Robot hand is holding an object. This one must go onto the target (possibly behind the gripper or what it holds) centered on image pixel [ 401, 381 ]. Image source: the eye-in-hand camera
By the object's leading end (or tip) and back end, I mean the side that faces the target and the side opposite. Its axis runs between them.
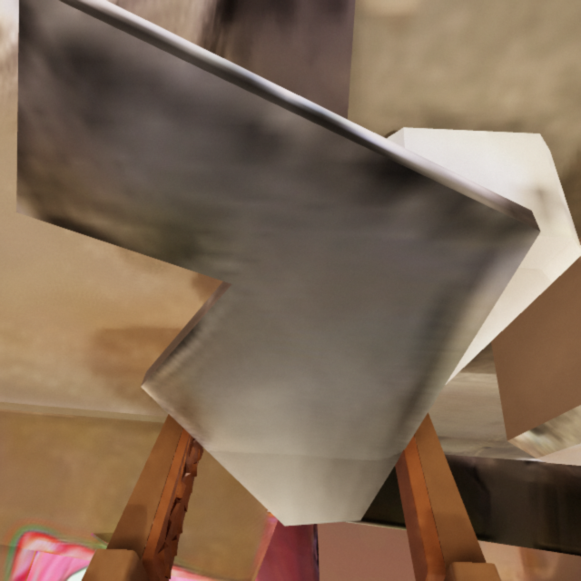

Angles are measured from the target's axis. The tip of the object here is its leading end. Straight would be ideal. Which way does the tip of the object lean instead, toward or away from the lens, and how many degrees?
Away from the lens, 9°
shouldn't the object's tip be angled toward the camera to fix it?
yes
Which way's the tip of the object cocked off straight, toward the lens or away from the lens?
Away
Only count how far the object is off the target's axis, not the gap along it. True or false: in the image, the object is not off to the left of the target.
False
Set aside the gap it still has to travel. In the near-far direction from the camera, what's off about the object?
It's too near the camera.
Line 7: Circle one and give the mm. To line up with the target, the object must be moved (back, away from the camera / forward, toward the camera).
Back, away from the camera, 18.2 mm
